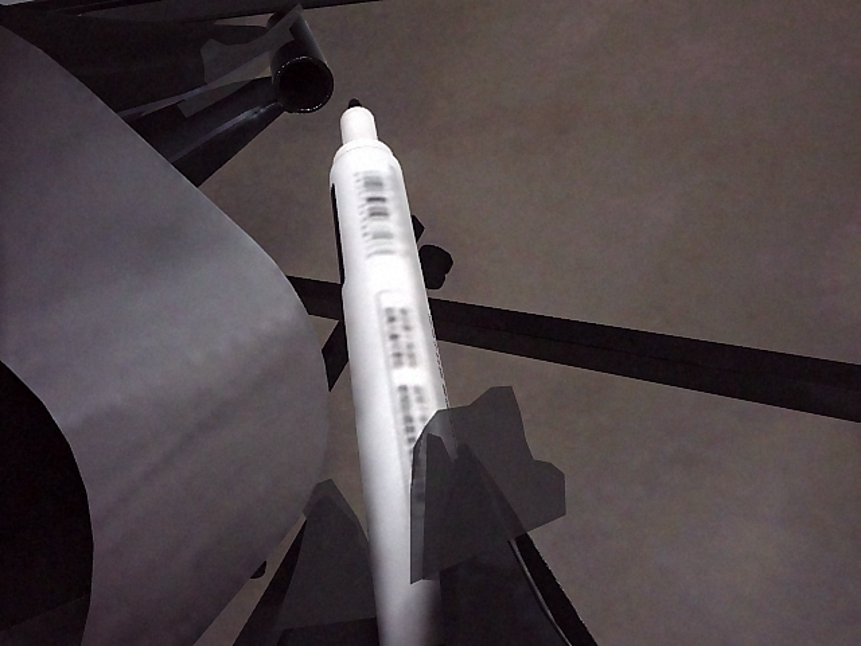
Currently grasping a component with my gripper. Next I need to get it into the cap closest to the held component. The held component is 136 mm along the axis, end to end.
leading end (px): (353, 100)
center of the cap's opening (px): (304, 86)
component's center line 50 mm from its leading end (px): (377, 252)
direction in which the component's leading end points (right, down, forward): [-0.14, -0.73, 0.67]
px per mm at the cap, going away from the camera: 4.0
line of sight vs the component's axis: 34°
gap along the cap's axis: 14.6 mm
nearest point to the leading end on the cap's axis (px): (312, 112)
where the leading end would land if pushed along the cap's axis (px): (343, 75)
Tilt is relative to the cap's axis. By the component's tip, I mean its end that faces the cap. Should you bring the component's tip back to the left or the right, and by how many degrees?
The left, 8°
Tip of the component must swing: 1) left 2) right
1
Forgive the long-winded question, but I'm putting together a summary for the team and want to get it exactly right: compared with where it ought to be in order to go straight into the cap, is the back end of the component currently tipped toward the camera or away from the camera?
Away
